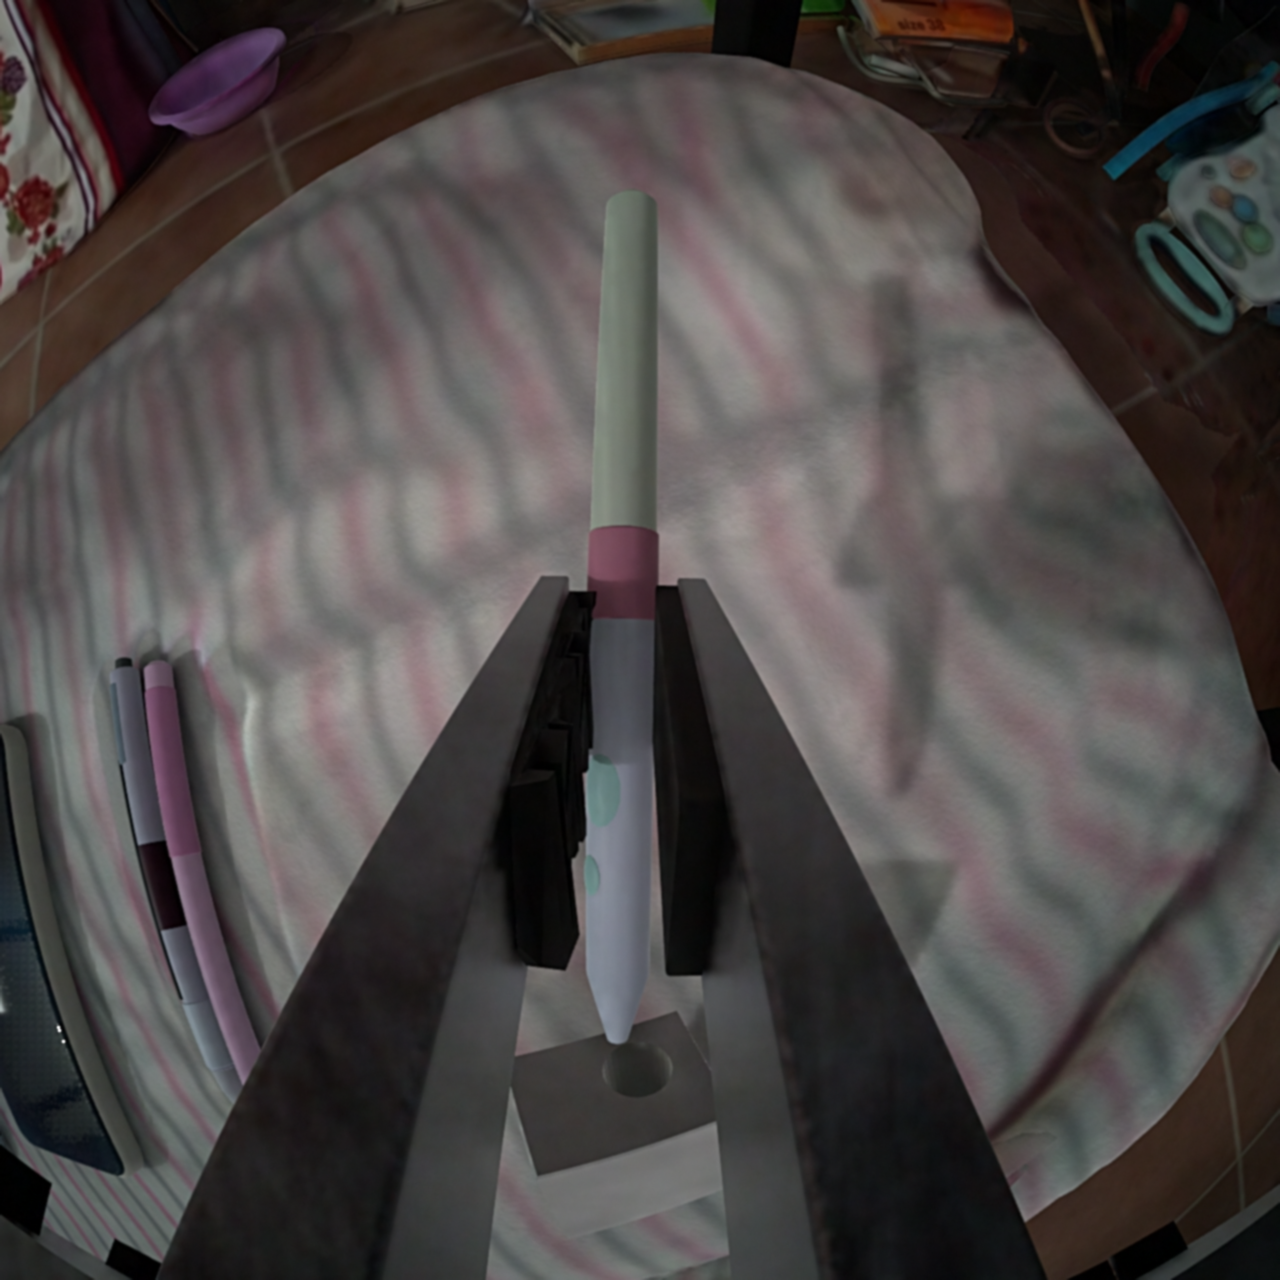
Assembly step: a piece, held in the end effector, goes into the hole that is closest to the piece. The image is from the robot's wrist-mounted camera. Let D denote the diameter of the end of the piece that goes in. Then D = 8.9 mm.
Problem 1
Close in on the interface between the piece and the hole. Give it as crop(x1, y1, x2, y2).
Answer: crop(420, 820, 760, 1160)
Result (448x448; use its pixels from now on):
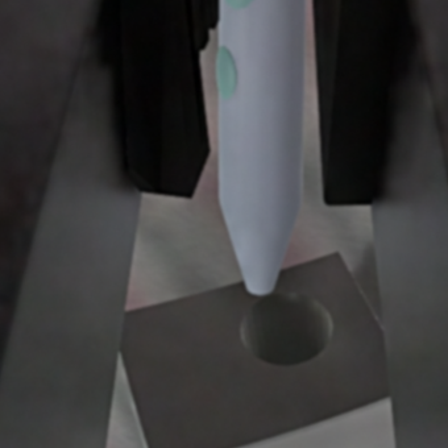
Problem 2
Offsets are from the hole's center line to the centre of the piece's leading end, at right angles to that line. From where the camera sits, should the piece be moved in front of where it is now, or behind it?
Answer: behind
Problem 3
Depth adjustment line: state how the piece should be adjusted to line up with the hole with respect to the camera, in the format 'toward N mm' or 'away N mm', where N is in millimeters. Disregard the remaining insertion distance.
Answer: away 2.0 mm
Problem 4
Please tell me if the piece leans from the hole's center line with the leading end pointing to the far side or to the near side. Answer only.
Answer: near side
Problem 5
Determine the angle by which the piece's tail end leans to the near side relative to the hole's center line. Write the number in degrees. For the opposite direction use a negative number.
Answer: -21
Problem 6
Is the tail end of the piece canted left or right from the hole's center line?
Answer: right
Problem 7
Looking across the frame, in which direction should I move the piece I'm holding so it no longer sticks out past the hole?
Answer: To the right.
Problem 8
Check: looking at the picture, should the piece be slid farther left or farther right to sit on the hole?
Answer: Farther right
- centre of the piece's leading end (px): [260, 287]
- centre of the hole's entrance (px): [286, 328]
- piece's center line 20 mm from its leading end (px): [261, 135]
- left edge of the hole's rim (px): [240, 333]
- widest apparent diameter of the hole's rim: 92 px
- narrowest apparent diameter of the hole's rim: 72 px
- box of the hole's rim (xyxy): [240, 292, 332, 365]
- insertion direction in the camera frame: [0.06, 0.94, 0.34]
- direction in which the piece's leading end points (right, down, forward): [-0.02, 1.00, -0.04]
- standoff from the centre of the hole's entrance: 13.2 mm
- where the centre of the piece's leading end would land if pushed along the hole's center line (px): [268, 342]
